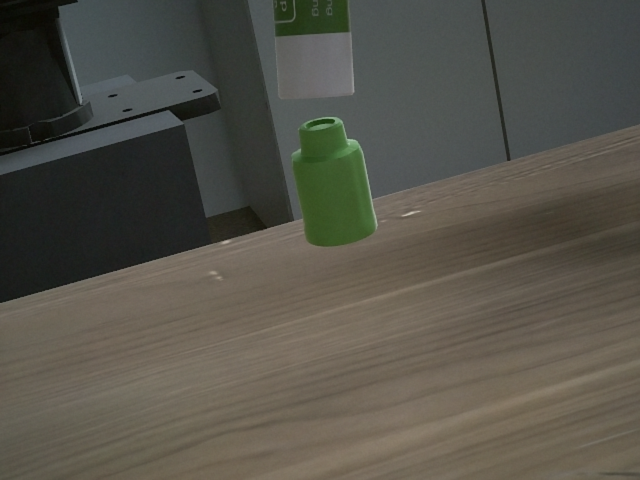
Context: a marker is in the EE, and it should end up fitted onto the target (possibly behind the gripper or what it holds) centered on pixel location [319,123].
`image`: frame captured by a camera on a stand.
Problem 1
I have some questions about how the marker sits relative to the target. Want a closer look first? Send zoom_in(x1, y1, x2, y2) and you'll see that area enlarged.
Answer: zoom_in(220, 0, 430, 210)
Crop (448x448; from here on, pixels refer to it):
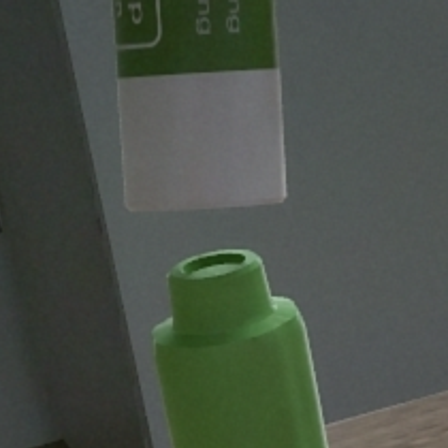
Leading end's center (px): (206, 206)
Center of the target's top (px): (213, 263)
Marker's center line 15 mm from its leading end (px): (197, 64)
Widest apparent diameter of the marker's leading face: 161 px
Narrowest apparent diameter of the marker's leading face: 5 px
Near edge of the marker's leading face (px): (209, 208)
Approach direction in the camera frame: [0.19, 0.92, 0.34]
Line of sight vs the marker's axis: 88.5°
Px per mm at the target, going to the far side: 2.6
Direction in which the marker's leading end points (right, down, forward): [0.06, 0.99, 0.11]
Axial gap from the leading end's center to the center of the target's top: 7.9 mm
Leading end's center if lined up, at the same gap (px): (199, 194)
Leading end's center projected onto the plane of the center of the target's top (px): (220, 276)

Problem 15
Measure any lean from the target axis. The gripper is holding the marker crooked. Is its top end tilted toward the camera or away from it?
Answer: away

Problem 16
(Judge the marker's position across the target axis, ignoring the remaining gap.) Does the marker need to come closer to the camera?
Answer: No.

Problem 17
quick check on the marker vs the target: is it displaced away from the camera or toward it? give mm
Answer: toward the camera, 5.3 mm

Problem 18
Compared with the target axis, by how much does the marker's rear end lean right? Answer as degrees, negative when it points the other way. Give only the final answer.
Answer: +7.9

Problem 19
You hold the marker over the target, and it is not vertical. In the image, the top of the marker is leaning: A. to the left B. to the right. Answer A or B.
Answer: B
